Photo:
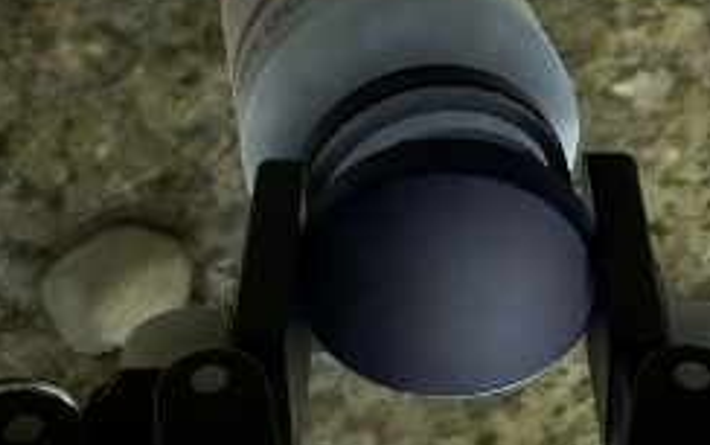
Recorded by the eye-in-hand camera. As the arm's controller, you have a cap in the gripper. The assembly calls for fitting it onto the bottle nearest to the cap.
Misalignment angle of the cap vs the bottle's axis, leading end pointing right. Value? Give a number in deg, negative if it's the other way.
12
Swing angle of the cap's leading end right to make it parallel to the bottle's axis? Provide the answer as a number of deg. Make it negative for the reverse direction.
-12
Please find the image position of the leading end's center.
[447, 257]
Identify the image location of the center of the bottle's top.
[445, 235]
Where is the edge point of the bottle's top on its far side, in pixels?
[477, 327]
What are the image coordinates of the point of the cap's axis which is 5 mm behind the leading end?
[448, 283]
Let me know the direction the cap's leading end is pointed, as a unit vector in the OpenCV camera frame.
[0.01, -0.50, 0.86]
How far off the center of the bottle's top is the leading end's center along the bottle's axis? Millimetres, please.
4.5 mm
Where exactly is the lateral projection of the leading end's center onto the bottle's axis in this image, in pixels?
[452, 255]
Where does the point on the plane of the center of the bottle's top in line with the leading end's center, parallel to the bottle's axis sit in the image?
[440, 236]
